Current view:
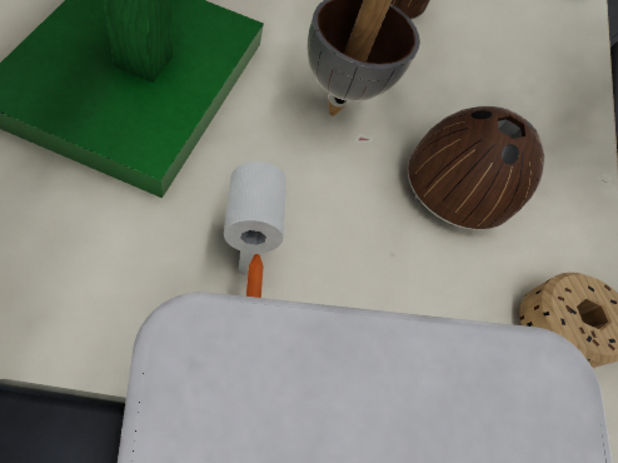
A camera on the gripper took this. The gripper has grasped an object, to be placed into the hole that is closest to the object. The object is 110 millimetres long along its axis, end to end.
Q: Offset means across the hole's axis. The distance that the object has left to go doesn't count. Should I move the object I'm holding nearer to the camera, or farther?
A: I should move it nearer.
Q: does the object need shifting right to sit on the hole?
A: no
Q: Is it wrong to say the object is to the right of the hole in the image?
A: No
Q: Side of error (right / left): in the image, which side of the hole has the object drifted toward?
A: Right
